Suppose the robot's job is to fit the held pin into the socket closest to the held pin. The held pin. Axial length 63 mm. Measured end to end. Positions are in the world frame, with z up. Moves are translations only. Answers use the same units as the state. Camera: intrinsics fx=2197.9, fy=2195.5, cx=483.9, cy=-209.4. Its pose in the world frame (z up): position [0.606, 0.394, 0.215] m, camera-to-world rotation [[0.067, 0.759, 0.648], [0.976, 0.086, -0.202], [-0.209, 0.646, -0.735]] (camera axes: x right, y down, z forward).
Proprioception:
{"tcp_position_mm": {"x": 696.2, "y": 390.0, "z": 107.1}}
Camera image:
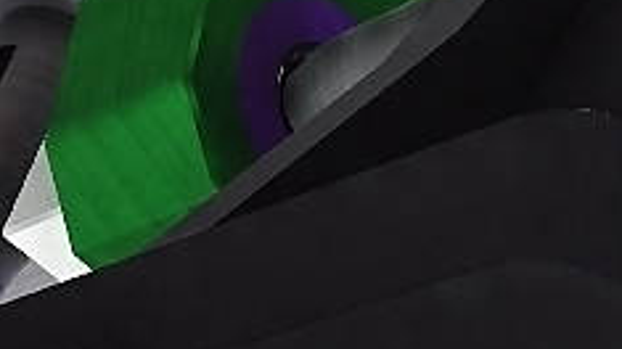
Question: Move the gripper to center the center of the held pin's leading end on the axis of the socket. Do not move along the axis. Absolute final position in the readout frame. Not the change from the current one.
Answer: {"x": 698.6, "y": 391.7, "z": 103.4}
